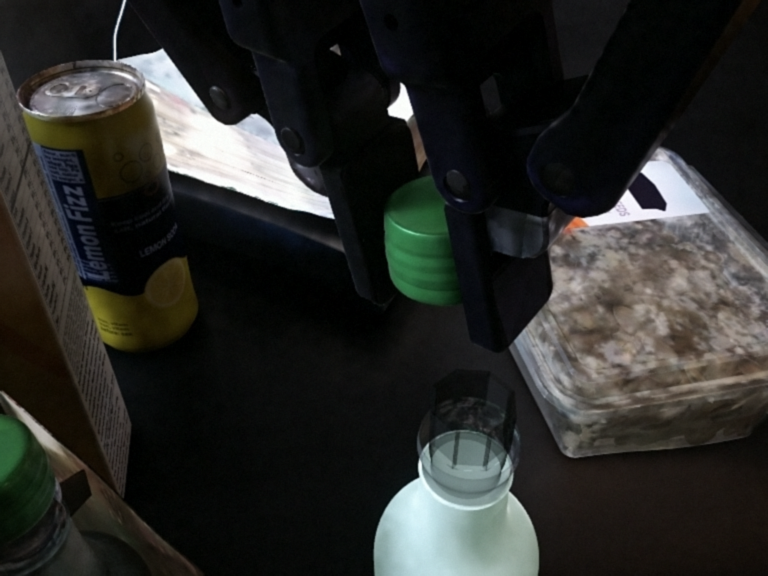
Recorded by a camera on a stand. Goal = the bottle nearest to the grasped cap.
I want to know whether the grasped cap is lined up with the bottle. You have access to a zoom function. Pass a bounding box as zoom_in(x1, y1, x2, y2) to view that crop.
zoom_in(300, 170, 650, 520)
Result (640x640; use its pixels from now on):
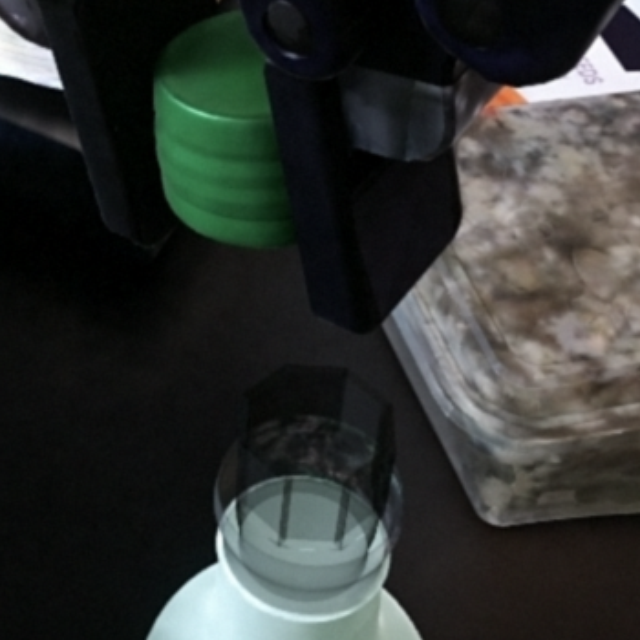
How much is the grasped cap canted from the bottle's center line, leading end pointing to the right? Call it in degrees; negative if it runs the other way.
6
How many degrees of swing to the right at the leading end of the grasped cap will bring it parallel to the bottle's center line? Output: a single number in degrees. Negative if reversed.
-6
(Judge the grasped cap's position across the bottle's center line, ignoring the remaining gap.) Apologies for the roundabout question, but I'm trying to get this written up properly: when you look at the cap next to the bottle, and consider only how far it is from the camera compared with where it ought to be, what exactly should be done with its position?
Move it closer to the camera
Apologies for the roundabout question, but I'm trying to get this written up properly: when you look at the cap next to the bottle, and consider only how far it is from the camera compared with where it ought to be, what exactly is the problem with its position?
It's too far from the camera
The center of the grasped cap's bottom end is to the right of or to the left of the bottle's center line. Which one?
left
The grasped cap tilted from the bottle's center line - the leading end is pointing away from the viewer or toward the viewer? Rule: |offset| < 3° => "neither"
toward
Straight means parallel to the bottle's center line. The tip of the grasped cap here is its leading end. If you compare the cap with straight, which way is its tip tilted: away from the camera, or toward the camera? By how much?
Toward the camera, 4 degrees
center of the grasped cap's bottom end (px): [270, 185]
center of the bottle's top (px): [317, 422]
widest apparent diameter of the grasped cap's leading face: 214 px
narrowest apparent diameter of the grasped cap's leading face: 128 px
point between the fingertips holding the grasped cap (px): [276, 231]
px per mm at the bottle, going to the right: 7.8
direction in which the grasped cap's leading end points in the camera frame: [0.10, 0.79, 0.61]
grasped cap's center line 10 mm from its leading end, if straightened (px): [275, 119]
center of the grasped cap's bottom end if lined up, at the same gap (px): [338, 243]
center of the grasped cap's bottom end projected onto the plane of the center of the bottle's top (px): [258, 364]
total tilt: 7°
